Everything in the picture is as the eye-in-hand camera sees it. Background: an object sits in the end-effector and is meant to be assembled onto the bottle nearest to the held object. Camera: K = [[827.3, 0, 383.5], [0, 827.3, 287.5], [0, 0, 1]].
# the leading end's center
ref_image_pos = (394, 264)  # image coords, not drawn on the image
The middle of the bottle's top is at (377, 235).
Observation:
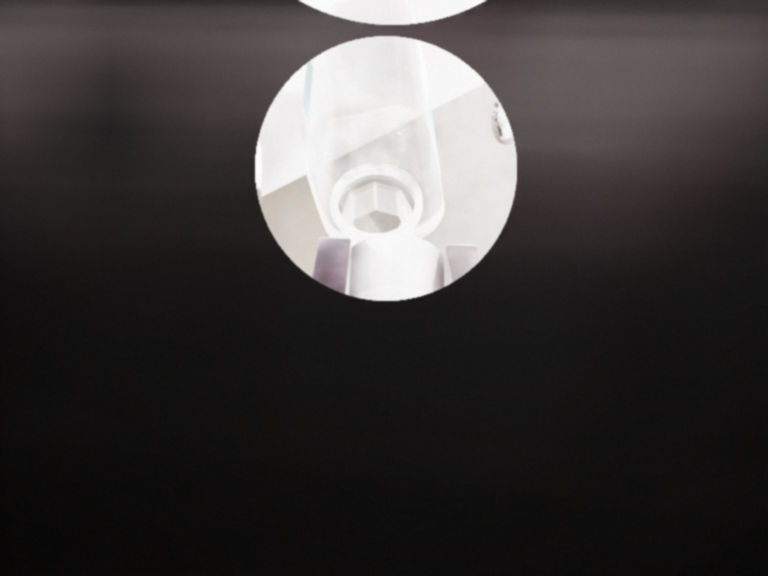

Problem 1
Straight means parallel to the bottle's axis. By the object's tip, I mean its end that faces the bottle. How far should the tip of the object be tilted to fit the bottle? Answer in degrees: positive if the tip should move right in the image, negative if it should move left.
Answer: -3°
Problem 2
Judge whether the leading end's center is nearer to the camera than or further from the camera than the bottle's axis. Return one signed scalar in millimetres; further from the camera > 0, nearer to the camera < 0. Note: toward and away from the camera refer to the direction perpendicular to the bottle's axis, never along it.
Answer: -6.0
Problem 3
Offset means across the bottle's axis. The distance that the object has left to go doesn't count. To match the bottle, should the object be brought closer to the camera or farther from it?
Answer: Farther
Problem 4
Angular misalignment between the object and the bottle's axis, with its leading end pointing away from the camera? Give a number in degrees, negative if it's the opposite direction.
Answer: -16
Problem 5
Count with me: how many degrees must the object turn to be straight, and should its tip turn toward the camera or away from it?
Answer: 16 degrees, away from the camera.
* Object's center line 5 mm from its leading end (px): (394, 282)
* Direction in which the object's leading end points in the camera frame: [0.01, -0.82, 0.57]
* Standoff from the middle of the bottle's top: 19.8 mm
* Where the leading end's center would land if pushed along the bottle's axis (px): (391, 215)
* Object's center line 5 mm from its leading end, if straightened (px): (395, 278)
